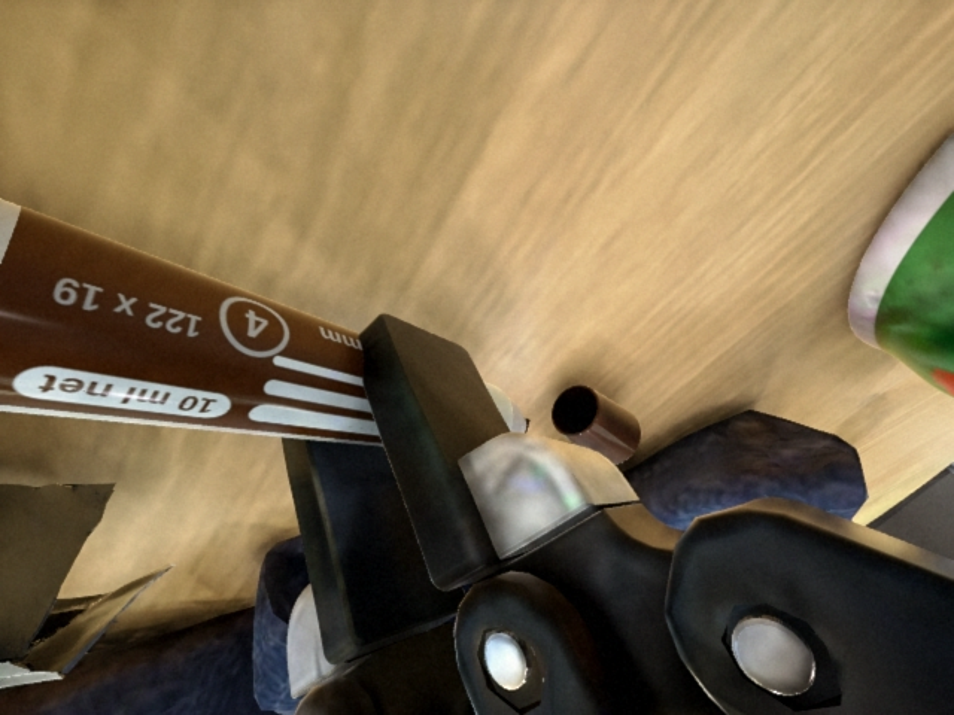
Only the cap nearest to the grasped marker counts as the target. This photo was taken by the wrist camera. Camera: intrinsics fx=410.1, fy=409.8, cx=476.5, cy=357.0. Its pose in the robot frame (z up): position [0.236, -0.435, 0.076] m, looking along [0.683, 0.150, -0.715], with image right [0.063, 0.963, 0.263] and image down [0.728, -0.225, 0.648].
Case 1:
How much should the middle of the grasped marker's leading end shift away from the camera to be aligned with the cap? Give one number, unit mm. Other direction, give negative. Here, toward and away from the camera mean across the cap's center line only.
-3

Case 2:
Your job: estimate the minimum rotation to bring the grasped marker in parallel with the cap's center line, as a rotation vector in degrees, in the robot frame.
[9, -11, -1]

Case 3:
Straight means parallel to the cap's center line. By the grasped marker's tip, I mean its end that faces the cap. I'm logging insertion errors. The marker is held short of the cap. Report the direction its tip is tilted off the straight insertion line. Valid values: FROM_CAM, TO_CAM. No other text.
FROM_CAM

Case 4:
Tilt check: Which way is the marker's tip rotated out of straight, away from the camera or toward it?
The tip is rotated 12° away from the camera.

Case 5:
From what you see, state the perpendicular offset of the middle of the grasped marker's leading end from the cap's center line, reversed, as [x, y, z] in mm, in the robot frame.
[-6.7, 8.3, -2.4]

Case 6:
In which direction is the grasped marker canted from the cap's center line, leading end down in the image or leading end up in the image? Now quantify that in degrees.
Up, 7°

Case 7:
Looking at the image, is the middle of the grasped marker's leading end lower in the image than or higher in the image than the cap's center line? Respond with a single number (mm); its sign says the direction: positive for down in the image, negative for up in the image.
+11

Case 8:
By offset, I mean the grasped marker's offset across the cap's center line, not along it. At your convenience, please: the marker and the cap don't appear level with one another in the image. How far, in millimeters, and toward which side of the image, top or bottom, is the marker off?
Toward the bottom, 11 mm

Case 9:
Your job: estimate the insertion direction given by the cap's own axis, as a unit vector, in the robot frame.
[0.78, 0.63, 0.00]

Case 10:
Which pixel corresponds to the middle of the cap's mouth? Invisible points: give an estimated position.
x=574, y=409

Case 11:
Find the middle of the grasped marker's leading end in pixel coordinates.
x=527, y=426

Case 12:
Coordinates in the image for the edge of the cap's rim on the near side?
x=593, y=420

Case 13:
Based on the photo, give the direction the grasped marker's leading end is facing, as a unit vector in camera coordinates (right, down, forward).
[0.58, 0.25, 0.77]

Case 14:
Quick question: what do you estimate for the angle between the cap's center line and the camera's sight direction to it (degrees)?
37°

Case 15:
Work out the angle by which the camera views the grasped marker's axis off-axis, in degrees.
30°

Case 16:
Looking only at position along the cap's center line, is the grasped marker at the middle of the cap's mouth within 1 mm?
No

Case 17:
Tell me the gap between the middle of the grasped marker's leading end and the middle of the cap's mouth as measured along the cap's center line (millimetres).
10 mm

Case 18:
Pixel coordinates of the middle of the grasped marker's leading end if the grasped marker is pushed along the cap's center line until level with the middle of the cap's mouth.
x=548, y=438

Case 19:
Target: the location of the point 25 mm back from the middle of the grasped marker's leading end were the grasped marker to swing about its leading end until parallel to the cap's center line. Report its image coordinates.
x=465, y=392
